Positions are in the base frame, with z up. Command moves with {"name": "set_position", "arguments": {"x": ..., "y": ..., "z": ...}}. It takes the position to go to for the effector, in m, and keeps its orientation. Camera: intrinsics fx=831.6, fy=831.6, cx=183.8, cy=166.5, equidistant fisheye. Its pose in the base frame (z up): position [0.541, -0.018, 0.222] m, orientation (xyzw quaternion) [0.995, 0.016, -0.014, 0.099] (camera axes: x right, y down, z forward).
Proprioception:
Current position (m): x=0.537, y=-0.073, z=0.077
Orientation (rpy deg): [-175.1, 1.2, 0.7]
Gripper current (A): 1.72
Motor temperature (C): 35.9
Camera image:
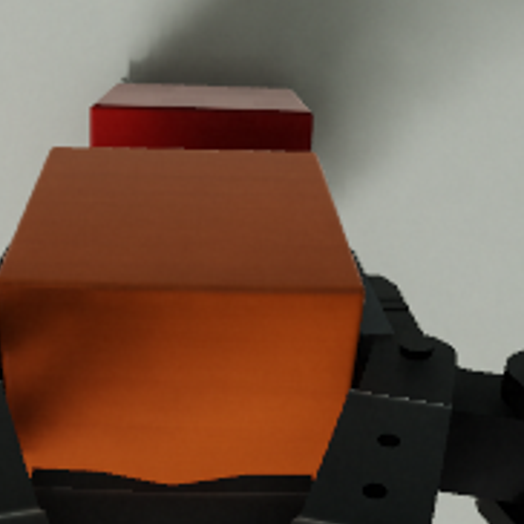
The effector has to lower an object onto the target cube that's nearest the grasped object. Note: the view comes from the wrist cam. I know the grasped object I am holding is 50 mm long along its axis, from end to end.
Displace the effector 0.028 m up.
{"name": "set_position", "arguments": {"x": 0.537, "y": -0.073, "z": 0.105}}
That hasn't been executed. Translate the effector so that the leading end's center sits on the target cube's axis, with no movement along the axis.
{"name": "set_position", "arguments": {"x": 0.540, "y": -0.070, "z": 0.077}}
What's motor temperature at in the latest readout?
35.9 C
